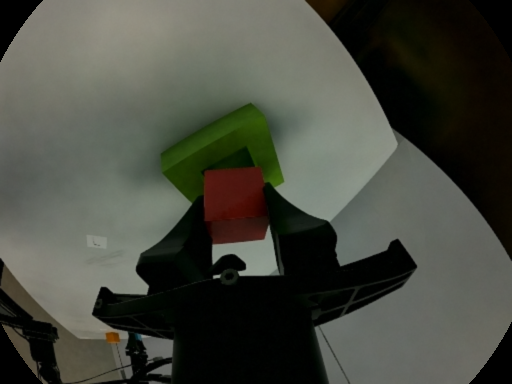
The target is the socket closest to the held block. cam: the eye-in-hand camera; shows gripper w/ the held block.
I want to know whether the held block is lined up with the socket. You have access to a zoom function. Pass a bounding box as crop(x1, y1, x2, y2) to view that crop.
crop(160, 110, 330, 280)
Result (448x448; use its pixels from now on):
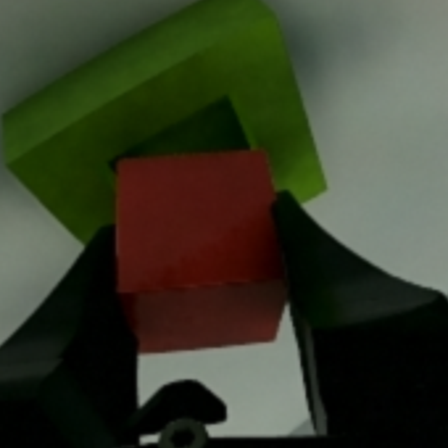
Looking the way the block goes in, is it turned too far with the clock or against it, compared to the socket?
With it
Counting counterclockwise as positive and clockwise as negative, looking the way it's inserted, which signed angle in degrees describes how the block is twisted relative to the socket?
-20.0°
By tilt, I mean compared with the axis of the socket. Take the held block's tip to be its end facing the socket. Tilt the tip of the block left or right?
Left
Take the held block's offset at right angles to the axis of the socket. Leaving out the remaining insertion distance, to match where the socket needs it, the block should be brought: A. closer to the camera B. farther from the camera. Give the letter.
B
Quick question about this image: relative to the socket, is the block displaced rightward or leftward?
It's displaced leftward.
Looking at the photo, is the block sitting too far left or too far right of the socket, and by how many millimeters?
Too far left, 2.9 mm
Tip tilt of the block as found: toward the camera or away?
As found, the tip is tilted 2.9° toward the camera.
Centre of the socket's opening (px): x=192, y=177
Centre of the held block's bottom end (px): x=192, y=198
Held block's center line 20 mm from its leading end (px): x=198, y=255
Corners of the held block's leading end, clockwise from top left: x=117, y=158, x=265, y=147, x=254, y=230, x=133, y=240
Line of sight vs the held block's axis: 52.6°
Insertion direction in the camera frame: [-0.40, -0.69, 0.61]
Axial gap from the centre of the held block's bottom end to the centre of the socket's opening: 9.7 mm
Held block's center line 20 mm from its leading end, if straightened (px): x=216, y=247
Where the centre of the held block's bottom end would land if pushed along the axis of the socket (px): x=182, y=177
